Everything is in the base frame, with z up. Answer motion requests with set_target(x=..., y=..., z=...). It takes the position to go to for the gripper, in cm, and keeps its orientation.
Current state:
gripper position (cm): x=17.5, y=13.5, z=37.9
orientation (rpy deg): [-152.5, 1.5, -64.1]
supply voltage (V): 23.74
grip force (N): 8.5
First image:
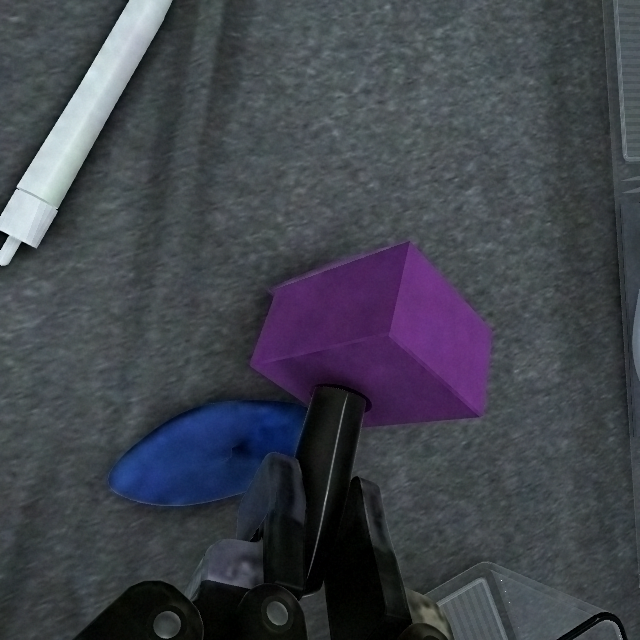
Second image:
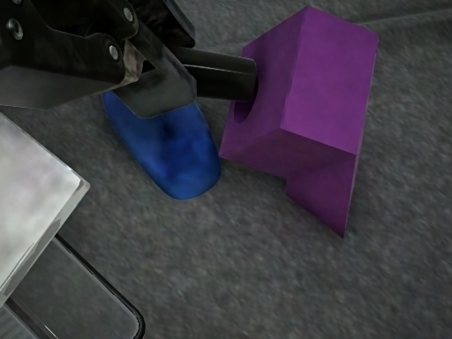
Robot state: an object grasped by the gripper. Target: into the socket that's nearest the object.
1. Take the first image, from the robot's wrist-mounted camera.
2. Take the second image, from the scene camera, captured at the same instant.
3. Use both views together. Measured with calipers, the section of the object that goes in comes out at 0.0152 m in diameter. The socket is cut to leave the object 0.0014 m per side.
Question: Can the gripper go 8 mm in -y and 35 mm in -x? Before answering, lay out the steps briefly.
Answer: Now at x=17.5, y=13.5, z=37.9
Move by x=-3.5, y=-0.8, z=0.0
x: 17.5 - 3.5 = 14.0
y: 13.5 - 0.8 = 12.7
z: 37.9 + 0.0 = 37.9
Answer: set_target(x=14.0, y=12.7, z=37.9)
